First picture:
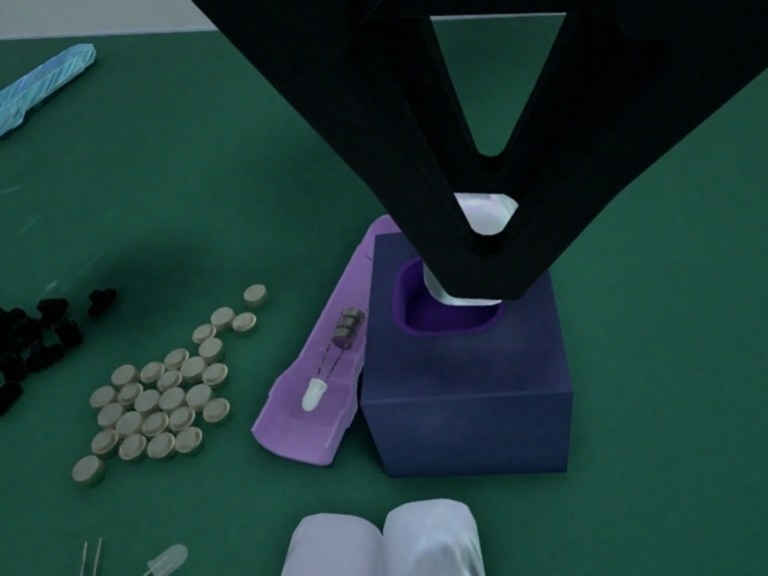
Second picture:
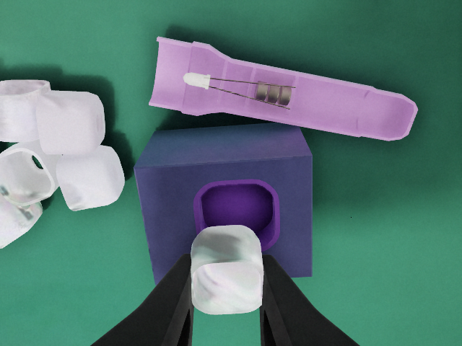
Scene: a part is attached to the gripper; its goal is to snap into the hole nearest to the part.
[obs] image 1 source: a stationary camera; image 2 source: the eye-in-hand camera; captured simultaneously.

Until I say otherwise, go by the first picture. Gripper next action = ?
Swing the part's rear end 7° left, pivoting on its leading end. Move the part 5 mm left and 4 mm away from the camera. Then slide it straight in.
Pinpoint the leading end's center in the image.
(468, 279)
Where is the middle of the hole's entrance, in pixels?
(447, 291)
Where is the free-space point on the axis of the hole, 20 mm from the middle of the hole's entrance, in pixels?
(437, 226)
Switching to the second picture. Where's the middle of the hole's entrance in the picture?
(237, 218)
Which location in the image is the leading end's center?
(227, 246)
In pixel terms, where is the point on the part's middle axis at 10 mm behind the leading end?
(227, 270)
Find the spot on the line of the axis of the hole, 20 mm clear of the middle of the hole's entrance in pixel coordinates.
(237, 257)
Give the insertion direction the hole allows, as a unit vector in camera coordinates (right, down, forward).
[0.01, -0.40, 0.92]
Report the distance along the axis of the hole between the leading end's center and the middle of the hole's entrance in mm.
7 mm
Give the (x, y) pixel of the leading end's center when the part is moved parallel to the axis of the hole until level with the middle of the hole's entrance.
(227, 233)
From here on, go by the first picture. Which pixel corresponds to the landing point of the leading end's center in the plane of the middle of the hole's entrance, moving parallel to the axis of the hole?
(470, 300)
